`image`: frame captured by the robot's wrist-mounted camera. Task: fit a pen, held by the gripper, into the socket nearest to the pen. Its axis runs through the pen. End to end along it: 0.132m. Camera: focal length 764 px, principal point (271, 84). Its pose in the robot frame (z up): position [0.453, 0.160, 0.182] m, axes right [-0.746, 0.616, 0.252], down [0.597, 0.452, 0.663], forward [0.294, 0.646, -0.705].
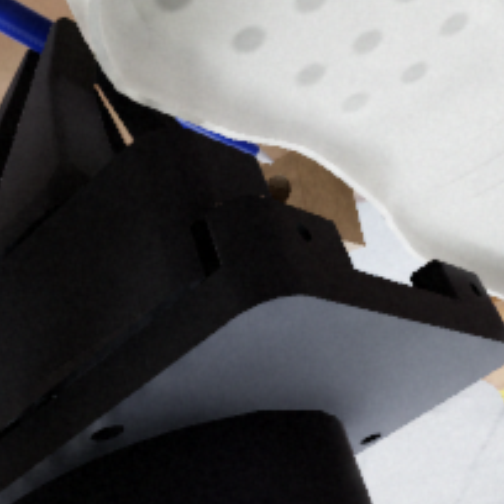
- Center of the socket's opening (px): (277, 190)
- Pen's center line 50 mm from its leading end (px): (138, 88)
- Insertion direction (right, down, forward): [0.54, 0.28, 0.79]
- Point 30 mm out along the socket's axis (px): (219, 172)
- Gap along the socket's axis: 1.6 cm
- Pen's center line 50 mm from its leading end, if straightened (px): (158, 120)
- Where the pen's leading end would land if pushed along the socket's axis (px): (299, 172)
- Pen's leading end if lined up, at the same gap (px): (248, 181)
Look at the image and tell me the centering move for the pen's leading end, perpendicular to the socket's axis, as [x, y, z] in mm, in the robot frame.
[9.4, 0.1, 0.5]
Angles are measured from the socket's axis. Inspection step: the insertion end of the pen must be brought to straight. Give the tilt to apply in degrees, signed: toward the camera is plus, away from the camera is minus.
-14°
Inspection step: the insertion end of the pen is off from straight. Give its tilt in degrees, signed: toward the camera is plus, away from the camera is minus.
14°
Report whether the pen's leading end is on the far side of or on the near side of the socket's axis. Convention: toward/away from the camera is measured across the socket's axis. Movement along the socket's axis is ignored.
Near side
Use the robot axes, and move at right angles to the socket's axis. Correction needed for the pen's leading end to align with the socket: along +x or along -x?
+x
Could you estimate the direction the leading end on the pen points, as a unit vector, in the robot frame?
[-0.06, 1.00, 0.02]
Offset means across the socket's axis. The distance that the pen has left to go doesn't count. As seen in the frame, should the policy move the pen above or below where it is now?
Below
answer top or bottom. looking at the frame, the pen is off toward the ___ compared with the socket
top
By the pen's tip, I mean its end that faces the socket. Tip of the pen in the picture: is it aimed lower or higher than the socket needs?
lower
